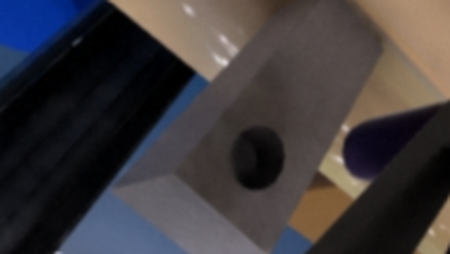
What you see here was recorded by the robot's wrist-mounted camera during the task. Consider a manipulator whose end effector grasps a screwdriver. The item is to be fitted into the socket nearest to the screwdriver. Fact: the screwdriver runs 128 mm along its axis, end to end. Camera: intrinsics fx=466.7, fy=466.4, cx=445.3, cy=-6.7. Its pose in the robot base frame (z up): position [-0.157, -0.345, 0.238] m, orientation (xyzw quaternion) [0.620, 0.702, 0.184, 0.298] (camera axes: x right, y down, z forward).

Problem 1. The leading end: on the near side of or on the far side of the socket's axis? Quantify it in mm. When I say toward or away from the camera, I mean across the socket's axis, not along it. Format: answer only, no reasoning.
far side, 2.9 mm
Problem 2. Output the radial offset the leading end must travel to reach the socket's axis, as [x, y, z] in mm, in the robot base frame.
[-4.0, -2.9, -1.2]
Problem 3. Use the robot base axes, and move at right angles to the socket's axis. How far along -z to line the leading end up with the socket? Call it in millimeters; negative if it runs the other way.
1.2
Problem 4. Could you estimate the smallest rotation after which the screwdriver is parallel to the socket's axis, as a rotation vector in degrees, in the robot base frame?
[-3, -2, -3]
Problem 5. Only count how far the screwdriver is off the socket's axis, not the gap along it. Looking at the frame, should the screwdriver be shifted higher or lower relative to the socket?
Higher
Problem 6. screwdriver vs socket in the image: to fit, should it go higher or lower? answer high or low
high
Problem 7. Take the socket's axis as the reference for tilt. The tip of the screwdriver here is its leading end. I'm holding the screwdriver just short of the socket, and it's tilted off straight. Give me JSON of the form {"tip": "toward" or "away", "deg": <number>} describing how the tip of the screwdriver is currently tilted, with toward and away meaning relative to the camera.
{"tip": "away", "deg": 5}
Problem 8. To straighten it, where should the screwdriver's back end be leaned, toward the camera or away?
It should be leaned away from the camera.
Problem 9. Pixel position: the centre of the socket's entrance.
(258,157)
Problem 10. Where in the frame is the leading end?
(360,152)
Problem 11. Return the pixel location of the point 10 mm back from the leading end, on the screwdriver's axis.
(392,146)
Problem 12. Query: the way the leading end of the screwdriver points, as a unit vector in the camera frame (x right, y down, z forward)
[-0.77, 0.32, 0.55]
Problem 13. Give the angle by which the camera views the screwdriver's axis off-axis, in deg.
42 degrees
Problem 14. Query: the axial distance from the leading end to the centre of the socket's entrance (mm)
30.6 mm
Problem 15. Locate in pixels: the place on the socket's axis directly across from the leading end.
(347,135)
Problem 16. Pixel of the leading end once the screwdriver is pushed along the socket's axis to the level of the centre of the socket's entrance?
(270,172)
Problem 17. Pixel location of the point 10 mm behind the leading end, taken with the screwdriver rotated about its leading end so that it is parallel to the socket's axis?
(395,144)
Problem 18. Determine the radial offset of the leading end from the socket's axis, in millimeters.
5.1 mm
